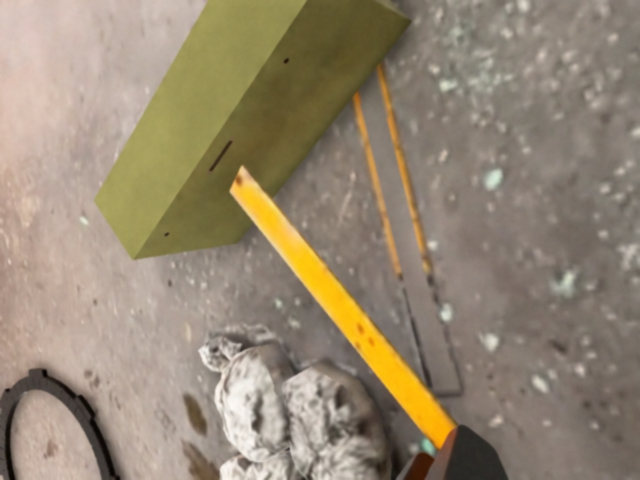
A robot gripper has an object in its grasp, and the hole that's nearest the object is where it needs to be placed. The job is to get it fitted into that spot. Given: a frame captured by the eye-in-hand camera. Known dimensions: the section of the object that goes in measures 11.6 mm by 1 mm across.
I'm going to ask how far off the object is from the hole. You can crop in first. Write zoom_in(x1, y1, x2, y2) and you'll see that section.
zoom_in(160, 120, 350, 310)
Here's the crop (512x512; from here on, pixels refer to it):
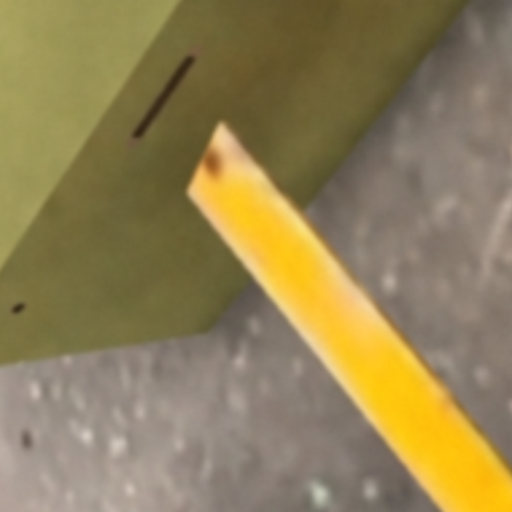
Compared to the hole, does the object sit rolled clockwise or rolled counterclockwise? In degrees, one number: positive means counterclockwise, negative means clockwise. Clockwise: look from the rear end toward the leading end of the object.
14
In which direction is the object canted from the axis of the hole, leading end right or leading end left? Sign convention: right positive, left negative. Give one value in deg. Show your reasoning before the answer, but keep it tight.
Leading end at (205, 155)
30 mm back along its center line: (371, 358)
If it were straight, that would be at (364, 361)
The difference has a component of 8.1 px right
At about 9.65 px/mm, that's 8.1 / 9.65 = 0.8 mm
Its rear end leans asin(0.8 / 30) = 2° that way, so its leading end points left
So: -2
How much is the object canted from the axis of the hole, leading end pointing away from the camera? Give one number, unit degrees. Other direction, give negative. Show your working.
Leading end at (205, 155)
30 mm back along its center line: (371, 358)
If it were straight, that would be at (364, 361)
The difference has a component of 2.3 px farther from the camera
At about 2.99 px/mm, that's 2.3 / 2.99 = 0.8 mm
Its rear end leans asin(0.8 / 30) = 2° that way, so its leading end points closer to the camera
So: -2
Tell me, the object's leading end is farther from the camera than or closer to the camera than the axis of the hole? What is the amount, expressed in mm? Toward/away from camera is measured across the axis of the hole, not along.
Farther, 1.1 mm
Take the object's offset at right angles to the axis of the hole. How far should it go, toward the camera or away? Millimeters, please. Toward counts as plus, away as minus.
+1.1 mm
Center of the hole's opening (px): (163, 97)
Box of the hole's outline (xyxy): [133, 56, 194, 137]
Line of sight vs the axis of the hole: 60°
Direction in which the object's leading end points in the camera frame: [-0.62, -0.73, 0.28]
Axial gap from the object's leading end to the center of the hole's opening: 8.2 mm
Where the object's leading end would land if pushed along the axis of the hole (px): (164, 103)
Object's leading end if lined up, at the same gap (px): (204, 150)
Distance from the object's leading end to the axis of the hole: 1.1 mm
